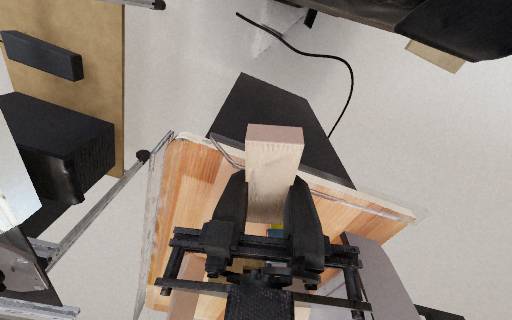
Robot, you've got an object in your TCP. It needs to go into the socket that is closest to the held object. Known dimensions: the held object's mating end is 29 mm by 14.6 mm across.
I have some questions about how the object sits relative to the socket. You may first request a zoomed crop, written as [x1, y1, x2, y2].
[110, 80, 350, 320]
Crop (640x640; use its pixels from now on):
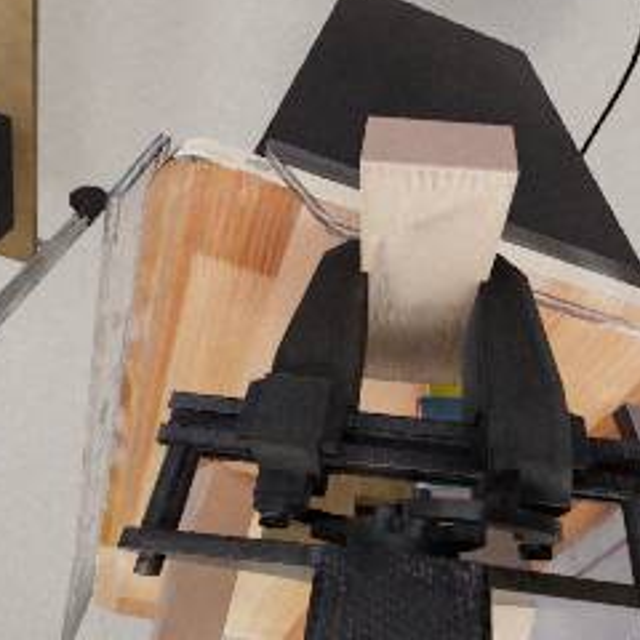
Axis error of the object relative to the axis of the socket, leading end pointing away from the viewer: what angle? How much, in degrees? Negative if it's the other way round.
1
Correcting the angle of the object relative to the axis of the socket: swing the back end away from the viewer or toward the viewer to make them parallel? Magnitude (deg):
away, 1 degree
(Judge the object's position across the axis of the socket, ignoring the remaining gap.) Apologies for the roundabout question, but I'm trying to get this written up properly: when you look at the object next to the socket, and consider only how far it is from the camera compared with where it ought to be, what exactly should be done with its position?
Move it closer to the camera
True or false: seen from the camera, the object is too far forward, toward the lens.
False
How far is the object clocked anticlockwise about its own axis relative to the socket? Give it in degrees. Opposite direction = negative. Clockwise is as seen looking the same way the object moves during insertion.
-1
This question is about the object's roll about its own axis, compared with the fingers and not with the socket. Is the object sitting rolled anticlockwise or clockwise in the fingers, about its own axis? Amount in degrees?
anticlockwise, 1 degree
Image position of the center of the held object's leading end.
(411, 362)
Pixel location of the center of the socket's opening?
(390, 519)
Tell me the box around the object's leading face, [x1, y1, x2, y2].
[363, 338, 457, 388]
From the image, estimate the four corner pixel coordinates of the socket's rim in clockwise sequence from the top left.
(354, 494), (429, 499), (429, 546), (350, 541)
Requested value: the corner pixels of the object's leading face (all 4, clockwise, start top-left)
(368, 338), (456, 345), (457, 388), (363, 380)
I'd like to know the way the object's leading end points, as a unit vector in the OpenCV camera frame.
[-0.02, 0.68, 0.73]
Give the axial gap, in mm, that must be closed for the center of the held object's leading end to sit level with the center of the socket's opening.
Unclear when looking along the axis: roughly 71 to 98 mm. A look from the side would settle it.
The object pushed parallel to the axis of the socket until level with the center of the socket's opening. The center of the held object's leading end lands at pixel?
(402, 465)
